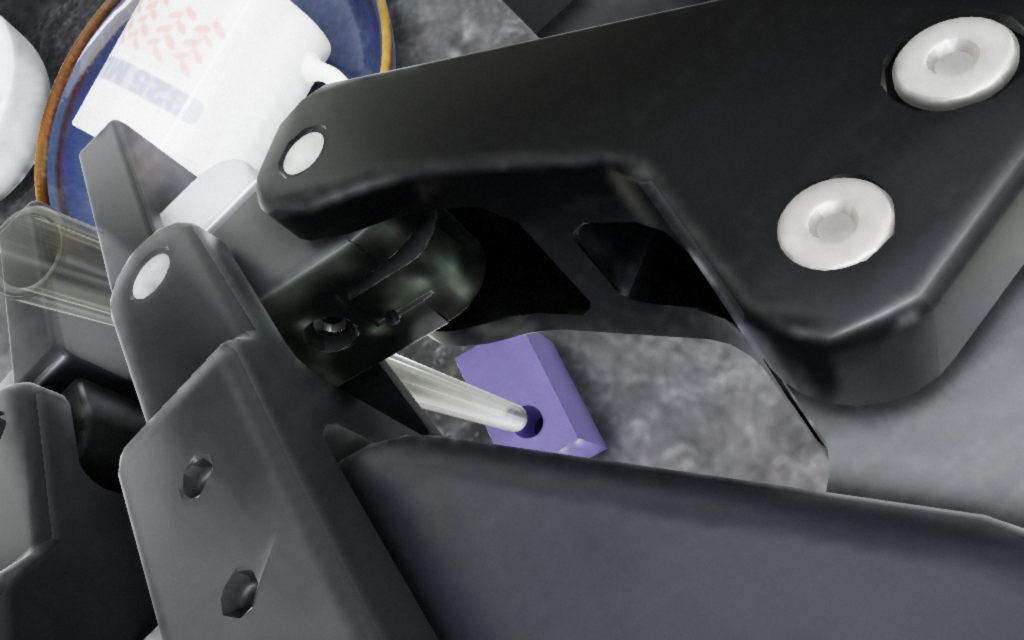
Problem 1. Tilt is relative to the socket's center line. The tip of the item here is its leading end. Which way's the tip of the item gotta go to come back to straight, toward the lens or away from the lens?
Toward

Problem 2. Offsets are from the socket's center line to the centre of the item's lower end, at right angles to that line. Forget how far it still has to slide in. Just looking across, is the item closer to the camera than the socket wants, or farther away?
farther away

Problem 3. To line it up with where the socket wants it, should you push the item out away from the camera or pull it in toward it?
Pull in
